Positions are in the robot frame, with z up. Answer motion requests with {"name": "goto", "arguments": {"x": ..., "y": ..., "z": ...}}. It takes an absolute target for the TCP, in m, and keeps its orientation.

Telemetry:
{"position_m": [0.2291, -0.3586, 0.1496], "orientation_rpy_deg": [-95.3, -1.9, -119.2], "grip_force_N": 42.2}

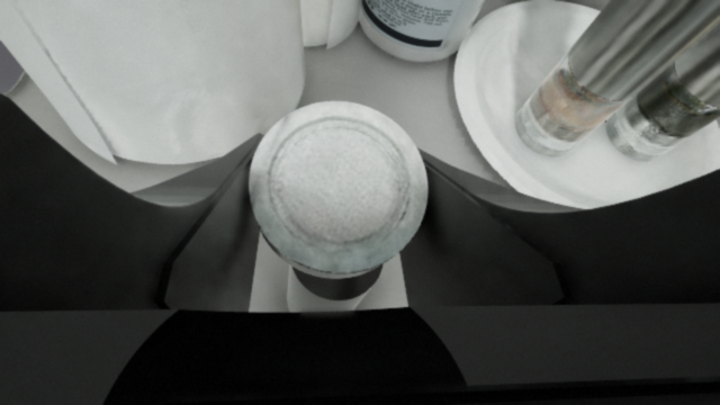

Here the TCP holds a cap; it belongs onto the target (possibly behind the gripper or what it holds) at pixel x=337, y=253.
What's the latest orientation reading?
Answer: [-95.3, -1.9, -119.2]

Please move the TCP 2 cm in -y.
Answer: {"name": "goto", "arguments": {"x": 0.2291, "y": -0.3786, "z": 0.1496}}
